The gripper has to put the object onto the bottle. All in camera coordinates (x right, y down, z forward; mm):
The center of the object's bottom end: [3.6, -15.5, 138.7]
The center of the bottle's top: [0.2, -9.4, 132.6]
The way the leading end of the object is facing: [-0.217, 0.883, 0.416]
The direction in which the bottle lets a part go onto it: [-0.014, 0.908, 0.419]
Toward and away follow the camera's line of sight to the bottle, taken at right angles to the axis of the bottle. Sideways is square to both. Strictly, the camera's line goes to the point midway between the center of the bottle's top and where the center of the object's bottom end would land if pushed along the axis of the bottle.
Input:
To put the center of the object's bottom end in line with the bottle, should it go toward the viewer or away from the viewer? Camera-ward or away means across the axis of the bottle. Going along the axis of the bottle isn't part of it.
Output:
toward
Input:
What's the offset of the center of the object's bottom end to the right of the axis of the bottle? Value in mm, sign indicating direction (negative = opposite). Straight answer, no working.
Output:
3.2
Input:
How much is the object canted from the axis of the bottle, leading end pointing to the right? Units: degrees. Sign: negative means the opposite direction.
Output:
-12
